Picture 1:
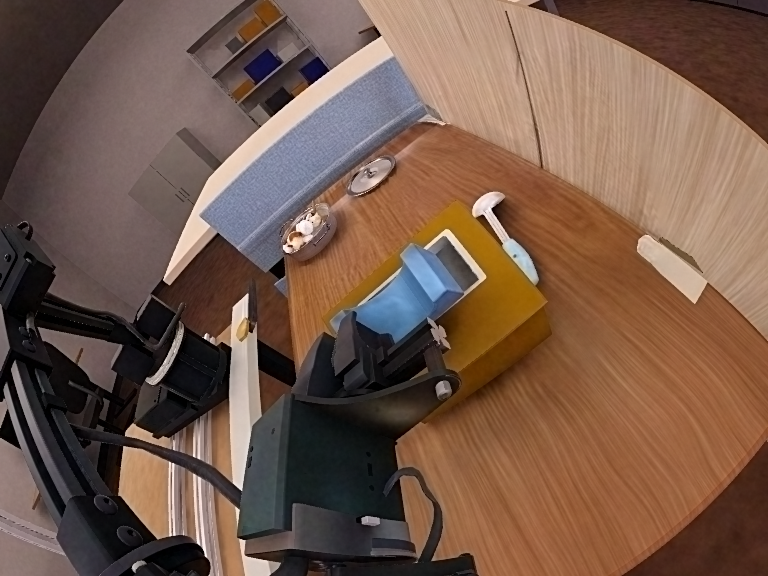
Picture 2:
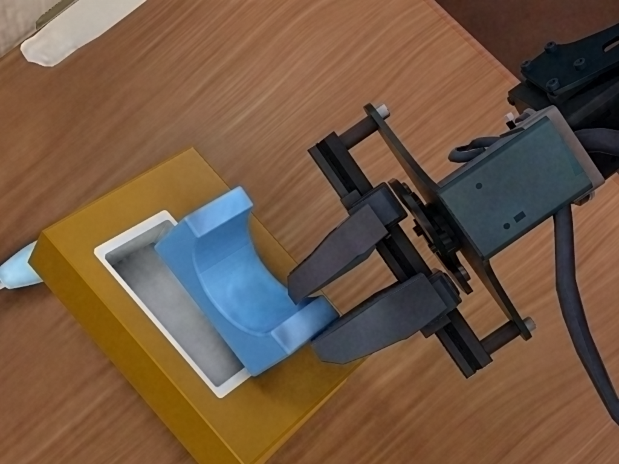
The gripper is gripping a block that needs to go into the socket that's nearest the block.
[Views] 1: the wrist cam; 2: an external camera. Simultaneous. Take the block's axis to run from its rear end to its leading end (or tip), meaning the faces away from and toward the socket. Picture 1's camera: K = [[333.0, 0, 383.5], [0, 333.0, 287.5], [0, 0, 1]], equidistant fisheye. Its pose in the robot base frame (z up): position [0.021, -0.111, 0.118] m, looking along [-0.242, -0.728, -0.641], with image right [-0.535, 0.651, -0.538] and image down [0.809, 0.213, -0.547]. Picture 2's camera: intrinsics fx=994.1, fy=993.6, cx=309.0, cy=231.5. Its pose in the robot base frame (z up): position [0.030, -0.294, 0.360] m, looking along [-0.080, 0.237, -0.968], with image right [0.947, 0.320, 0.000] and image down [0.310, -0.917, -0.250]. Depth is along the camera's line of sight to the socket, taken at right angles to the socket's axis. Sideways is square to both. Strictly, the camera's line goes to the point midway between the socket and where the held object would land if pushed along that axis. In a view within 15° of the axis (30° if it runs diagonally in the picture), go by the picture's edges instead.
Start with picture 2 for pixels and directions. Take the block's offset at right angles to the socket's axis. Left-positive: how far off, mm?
-10.2 mm
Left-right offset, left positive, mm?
-10.2 mm
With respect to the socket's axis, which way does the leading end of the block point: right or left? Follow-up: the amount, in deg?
Left, 5.9°
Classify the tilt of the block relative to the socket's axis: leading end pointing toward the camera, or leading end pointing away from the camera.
Away
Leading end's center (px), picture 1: (408, 309)
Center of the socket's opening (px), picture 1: (419, 292)
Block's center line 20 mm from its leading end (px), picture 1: (394, 308)
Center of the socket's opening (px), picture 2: (191, 300)
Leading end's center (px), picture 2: (229, 295)
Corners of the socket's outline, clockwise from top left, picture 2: (102, 256), (166, 216), (276, 342), (218, 390)
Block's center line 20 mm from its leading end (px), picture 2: (252, 275)
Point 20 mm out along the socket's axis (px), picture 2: (209, 276)
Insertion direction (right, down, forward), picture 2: [-0.43, 0.50, 0.75]
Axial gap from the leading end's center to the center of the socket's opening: 11.9 mm
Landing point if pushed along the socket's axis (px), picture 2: (218, 308)
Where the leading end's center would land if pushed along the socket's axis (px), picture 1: (414, 310)
